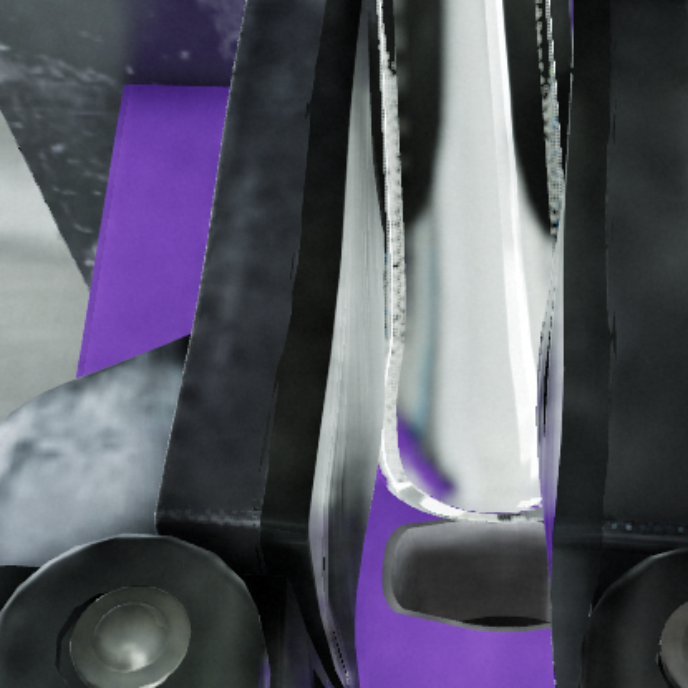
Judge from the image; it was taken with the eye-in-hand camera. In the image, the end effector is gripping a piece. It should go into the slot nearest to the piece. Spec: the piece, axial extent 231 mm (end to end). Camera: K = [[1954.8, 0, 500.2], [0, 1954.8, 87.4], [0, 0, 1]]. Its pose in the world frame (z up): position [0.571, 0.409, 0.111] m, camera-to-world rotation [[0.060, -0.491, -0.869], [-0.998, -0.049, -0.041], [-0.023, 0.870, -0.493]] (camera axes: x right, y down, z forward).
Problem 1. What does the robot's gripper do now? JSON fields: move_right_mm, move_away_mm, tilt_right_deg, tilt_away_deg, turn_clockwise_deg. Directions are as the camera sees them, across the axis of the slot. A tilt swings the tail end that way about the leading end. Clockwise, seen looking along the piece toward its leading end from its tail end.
{"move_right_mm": -0.1, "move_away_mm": 0.1, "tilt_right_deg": -1, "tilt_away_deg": -1, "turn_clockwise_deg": 0}
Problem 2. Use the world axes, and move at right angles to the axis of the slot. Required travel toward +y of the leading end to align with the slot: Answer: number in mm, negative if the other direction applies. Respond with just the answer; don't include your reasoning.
0.1
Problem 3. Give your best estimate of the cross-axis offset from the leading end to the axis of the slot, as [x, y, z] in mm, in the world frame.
[0.0, 0.1, -0.1]
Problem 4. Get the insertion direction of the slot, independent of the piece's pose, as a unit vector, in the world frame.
[-1.00, -0.09, 0.00]
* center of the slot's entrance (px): (501, 571)
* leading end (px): (494, 484)
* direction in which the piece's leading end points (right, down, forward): [0.01, 0.52, 0.86]
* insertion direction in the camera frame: [0.03, 0.49, 0.87]
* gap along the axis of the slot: 28.0 mm
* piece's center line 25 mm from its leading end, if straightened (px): (485, 380)
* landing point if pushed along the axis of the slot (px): (502, 572)
